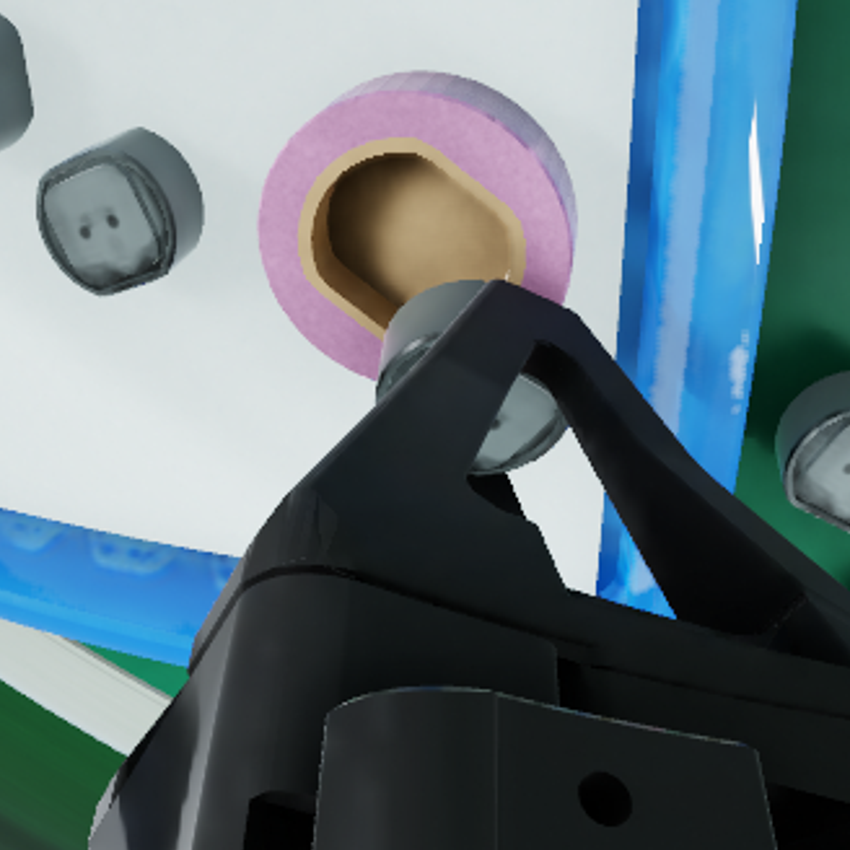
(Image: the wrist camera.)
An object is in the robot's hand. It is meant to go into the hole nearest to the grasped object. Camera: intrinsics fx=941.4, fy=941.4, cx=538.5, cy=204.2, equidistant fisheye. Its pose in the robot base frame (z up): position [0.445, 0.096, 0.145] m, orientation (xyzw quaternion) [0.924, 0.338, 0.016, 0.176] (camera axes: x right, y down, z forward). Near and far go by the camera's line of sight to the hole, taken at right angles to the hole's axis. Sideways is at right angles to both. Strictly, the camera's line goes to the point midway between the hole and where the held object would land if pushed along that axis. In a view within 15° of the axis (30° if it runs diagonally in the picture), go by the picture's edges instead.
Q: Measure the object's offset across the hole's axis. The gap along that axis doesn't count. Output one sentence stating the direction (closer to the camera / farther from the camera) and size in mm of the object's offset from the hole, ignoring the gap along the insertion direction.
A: The object is 9.1 mm farther from the camera.

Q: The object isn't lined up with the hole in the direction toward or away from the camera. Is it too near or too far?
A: Too far

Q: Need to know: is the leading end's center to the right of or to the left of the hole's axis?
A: right

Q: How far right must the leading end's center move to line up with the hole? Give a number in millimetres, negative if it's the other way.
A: -15.2

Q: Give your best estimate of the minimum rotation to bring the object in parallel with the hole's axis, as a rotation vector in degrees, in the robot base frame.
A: [-4, -12, 0]

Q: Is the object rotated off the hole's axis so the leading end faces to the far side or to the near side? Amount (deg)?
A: near side, 7 degrees

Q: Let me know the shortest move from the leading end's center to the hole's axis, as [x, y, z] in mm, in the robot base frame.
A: [-17.1, 4.4, 0.0]

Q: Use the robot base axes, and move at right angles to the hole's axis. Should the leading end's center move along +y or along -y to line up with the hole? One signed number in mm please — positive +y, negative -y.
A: 4.4

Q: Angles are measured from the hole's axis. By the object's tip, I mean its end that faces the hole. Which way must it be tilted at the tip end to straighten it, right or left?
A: right

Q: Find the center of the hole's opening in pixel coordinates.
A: (408, 250)

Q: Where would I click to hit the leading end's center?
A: (476, 351)

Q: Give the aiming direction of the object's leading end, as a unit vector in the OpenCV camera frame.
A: [-0.03, -0.50, 0.86]

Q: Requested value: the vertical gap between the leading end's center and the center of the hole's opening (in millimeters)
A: 4.1 mm

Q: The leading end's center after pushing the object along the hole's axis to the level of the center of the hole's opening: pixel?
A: (480, 338)
